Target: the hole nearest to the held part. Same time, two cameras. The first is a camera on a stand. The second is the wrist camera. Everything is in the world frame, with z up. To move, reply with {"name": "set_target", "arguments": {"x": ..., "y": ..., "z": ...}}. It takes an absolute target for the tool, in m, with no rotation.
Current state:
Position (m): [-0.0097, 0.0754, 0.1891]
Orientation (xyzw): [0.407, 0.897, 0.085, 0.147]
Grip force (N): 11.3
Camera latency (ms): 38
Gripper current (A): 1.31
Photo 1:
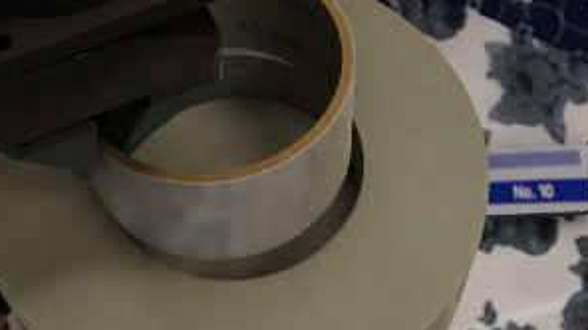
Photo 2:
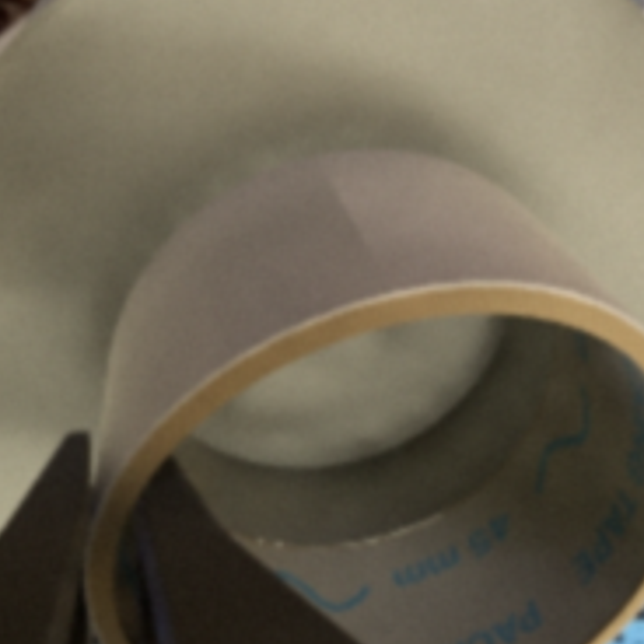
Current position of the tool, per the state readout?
[-0.0097, 0.0754, 0.1891]
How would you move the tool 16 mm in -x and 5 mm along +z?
{"name": "set_target", "arguments": {"x": -0.0257, "y": 0.0754, "z": 0.1941}}
